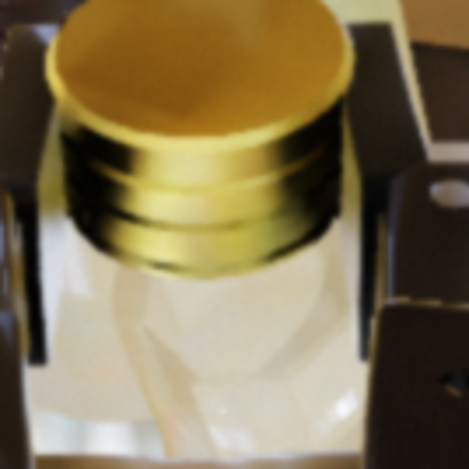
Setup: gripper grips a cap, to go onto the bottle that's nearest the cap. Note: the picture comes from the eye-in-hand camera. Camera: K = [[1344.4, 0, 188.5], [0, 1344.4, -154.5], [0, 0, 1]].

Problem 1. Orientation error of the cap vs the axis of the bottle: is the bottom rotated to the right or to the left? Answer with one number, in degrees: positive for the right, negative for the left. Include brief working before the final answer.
Bottom at (204, 172)
10 mm back along its center line: (201, 104)
If it were straight, that would be at (183, 112)
The difference has a component of 19.5 px to the right
At about 8.77 px/mm, that's 19.5 / 8.77 = 2.2 mm
Its top leans asin(2.2 / 10) = 13° that way, so its bottom points to the left
=> -13
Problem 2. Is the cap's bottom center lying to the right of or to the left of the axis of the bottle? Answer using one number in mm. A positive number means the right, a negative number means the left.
-0.8
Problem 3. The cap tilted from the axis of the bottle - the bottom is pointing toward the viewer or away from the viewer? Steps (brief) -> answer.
Bottom at (204, 172)
10 mm back along its center line: (201, 104)
If it were straight, that would be at (183, 112)
The difference has a component of 2.5 px away from the viewer
At about 5.96 px/mm, that's 2.5 / 5.96 = 0.4 mm
Its top leans asin(0.4 / 10) = 2° that way, so its bottom points toward the viewer
=> toward
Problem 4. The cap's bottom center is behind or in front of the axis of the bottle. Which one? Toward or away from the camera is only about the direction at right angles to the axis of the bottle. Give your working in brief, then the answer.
Bottom at (204, 172), bottle at (246, 272)
Gap along the axis ≈ 7.1 mm
Pushed straight on, it lands at (219, 213)
Its miss has a component of 65.3 px away from the viewer
Scale that way ≈ 6.54 px/mm
Offset = 65.3 / 6.54 = 10.0 mm
=> behind
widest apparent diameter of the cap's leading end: 293 px
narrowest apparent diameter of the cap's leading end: 198 px
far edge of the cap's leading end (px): (173, 85)
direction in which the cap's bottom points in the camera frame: [0.04, 0.89, 0.46]
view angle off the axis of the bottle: 41°
